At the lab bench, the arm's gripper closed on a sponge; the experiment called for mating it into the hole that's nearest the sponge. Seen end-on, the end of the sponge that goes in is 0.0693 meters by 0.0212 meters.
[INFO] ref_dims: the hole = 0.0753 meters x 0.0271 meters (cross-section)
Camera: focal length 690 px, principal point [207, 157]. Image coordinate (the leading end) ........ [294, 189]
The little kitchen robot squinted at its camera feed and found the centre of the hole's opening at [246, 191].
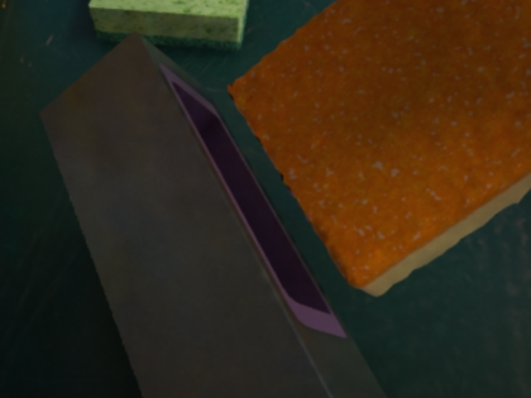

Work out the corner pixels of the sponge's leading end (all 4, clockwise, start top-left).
[222, 88], [254, 115], [373, 302], [347, 287]
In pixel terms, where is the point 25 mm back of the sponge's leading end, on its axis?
[370, 133]
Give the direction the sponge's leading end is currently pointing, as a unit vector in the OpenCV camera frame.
[-0.77, 0.60, 0.23]
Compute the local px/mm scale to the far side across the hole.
0.8
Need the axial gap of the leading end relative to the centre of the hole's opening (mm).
10.3 mm
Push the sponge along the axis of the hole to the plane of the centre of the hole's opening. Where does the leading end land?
[264, 211]
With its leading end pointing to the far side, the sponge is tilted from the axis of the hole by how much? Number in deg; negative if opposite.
-0.7
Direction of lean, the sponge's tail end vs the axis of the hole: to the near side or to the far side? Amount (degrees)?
Far side, 0.7°
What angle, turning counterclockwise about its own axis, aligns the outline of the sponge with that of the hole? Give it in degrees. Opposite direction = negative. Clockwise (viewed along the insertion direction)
-1.6
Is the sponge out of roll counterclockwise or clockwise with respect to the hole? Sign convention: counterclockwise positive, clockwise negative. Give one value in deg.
1.6
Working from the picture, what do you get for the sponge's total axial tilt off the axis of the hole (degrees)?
0.7°
